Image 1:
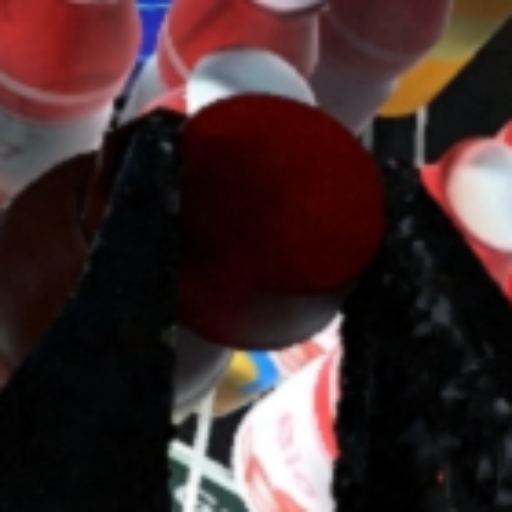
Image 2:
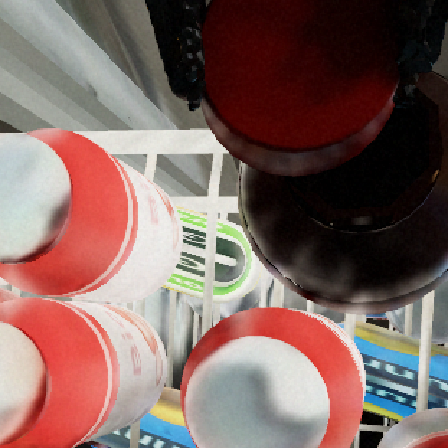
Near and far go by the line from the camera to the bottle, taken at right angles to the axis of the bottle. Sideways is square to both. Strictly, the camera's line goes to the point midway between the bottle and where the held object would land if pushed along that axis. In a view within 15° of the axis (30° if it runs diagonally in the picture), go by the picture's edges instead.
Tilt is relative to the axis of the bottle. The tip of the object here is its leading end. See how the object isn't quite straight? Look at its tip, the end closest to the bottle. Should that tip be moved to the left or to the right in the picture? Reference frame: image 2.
Right
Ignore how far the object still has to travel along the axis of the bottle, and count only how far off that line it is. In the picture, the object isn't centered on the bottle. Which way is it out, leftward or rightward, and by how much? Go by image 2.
Leftward, 9.6 mm
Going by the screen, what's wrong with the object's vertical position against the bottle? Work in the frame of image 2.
It's high
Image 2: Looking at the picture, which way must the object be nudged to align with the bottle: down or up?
Down
